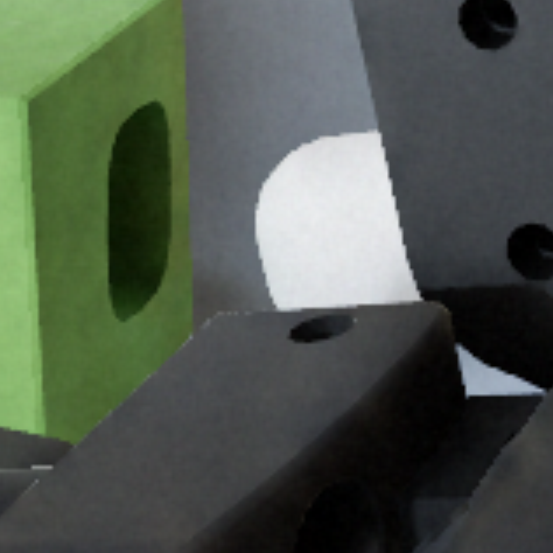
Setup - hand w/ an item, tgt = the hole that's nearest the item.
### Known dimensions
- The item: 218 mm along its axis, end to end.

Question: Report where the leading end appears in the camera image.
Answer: (268, 250)
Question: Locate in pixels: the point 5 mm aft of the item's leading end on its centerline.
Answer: (315, 246)
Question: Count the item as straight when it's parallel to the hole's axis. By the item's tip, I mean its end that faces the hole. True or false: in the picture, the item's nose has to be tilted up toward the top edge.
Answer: True
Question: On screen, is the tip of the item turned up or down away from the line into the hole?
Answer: down
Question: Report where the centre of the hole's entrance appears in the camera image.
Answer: (140, 210)
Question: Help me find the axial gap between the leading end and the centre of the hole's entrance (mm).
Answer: 11.1 mm
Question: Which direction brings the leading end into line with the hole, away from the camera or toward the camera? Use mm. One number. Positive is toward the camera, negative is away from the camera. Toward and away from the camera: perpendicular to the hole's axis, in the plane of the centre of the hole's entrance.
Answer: 6.8
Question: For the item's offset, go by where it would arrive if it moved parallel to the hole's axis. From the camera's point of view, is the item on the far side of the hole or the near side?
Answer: The far side
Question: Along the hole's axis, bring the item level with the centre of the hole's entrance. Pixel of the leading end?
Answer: (163, 235)
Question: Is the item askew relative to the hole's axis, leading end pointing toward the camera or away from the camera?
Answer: away
